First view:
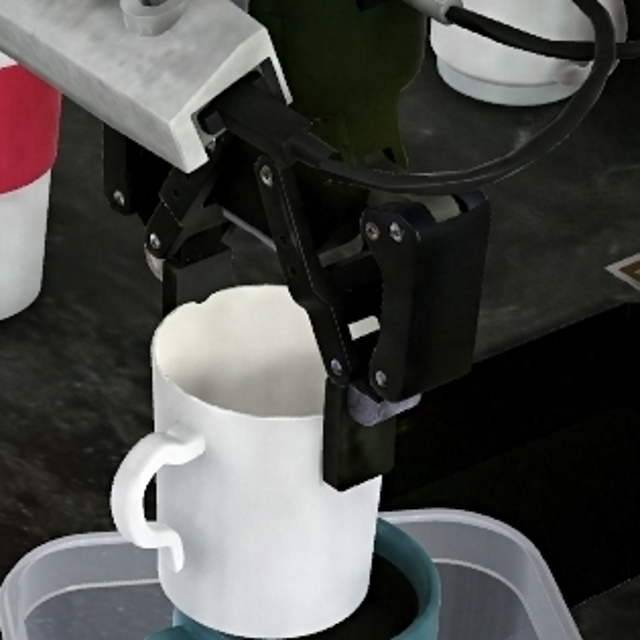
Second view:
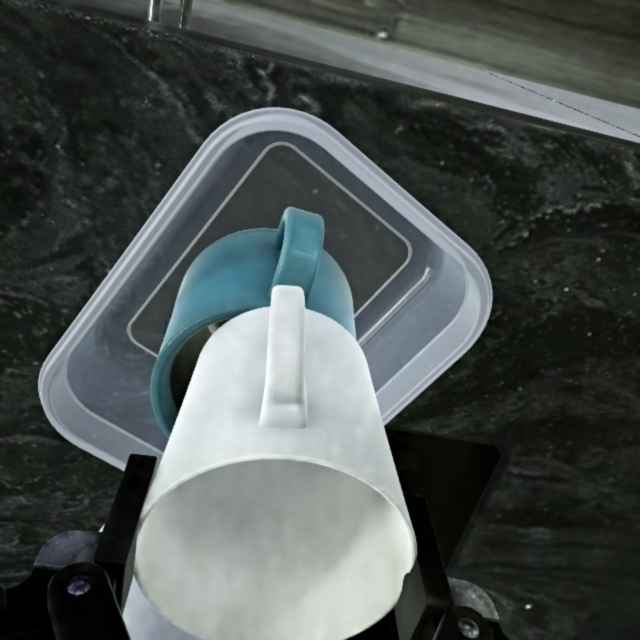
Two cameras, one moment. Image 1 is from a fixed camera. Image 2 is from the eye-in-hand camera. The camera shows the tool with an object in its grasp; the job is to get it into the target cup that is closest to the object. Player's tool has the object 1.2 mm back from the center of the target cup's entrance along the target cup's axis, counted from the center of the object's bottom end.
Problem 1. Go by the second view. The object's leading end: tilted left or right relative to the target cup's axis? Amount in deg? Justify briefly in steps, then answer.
Leading end at (282, 382)
50 mm back along its center line: (279, 475)
If it were straight, that would be at (278, 476)
The difference has a component of 0.1 px right
At about 3.31 px/mm, that's 0.1 / 3.31 = 0.0 mm
Its back end leans asin(0.0 / 50) = 0° that way
So: 0 deg

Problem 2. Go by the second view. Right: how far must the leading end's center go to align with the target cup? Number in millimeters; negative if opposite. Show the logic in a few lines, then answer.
Leading end at (282, 382), target cup at (257, 400)
Gap along the axis ≈ 1.2 mm
Pushed straight in, it lands at (282, 380)
Its miss has a component of 24.2 px right
Scale that way ≈ 2.62 px/mm
Offset = 24.2 / 2.62 = 9.2 mm
So: -9.2

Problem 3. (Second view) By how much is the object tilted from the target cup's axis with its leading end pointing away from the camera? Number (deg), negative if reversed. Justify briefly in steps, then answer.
Leading end at (282, 382)
50 mm back along its center line: (279, 475)
If it were straight, that would be at (278, 476)
The difference has a component of 1.5 px towards the camera
At about 2.48 px/mm, that's 1.5 / 2.48 = 0.6 mm
Its back end leans asin(0.6 / 50) = 1° that way, so its leading end points away from the camera
So: 1

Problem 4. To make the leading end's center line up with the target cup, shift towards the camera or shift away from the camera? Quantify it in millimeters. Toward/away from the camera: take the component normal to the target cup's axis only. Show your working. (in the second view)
The second view: leading end at (282, 382), target cup at (257, 400)
The first view: leading end at (263, 573), target cup at (308, 576)
Let g be the gap along the axis, d the offset away from the second view's camera, and s the offset to the right in the second view
s ≈ 9.2 mm
In the second view it looks -7.9 mm out along the axis: 0.6 g + 0.8 d - 0.03 s = -7.9
In the first view it looks -13.8 mm across the axis (right is positive): 0.66 d - 0.75 s = -13.8
Solving: g = 1.2 mm, d = -10.5 mm
So: away, 10.5 mm
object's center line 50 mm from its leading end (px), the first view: (269, 440)
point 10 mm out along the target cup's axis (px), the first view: (309, 550)
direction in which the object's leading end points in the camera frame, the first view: [0.01, 0.86, 0.51]
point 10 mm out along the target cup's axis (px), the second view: (255, 417)
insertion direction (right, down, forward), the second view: [-0.03, -0.48, 0.88]
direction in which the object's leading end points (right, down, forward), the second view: [-0.03, -0.47, 0.88]
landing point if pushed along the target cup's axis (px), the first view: (263, 576)
